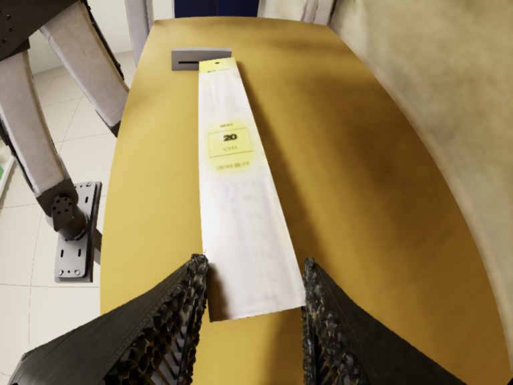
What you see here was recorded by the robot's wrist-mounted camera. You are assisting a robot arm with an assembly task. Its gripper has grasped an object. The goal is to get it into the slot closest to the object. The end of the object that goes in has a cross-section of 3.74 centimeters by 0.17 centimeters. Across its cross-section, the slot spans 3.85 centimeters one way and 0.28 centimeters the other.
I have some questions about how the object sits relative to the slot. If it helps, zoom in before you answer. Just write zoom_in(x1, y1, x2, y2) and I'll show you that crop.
zoom_in(160, 20, 290, 150)
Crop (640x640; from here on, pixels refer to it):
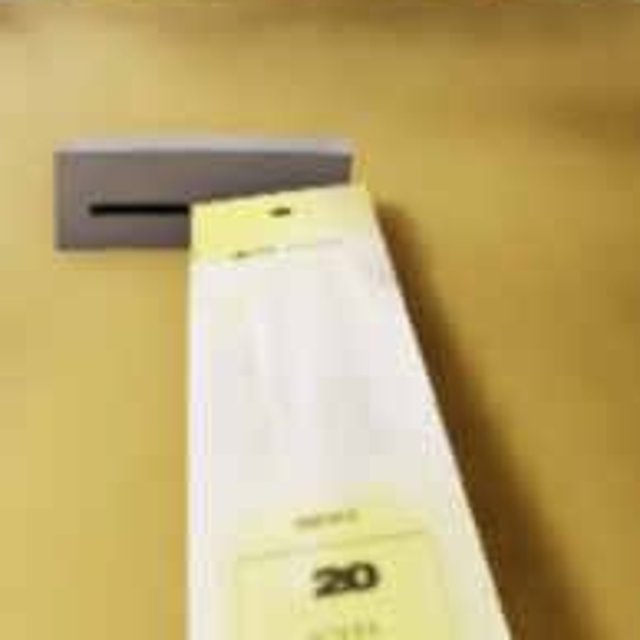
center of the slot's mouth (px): (176, 209)
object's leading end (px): (278, 196)
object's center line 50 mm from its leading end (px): (291, 284)
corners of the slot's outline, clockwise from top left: (89, 203), (264, 204), (263, 216), (89, 215)
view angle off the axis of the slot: 13.8°
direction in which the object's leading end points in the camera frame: [-0.17, -0.75, 0.64]
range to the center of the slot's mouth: 29.0 cm
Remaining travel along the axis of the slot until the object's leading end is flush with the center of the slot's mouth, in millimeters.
Hard to tell from nearly end-on: probably 0 to 16 mm. A look from the side would settle it.
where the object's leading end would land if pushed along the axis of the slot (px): (279, 194)
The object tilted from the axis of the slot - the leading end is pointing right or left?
left
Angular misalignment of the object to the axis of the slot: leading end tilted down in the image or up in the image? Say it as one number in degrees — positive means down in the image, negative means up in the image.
-8.4
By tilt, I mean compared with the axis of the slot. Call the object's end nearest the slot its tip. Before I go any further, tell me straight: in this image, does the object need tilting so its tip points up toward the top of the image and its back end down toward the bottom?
No
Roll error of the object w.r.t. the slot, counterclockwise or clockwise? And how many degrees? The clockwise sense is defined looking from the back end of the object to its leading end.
counterclockwise, 8.8°
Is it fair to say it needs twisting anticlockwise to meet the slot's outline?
No
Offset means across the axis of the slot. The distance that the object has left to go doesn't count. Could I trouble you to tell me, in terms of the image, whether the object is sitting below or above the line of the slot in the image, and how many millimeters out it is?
Above, 2 mm
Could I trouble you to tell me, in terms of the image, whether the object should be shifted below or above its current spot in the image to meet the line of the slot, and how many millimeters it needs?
Below, 2 mm
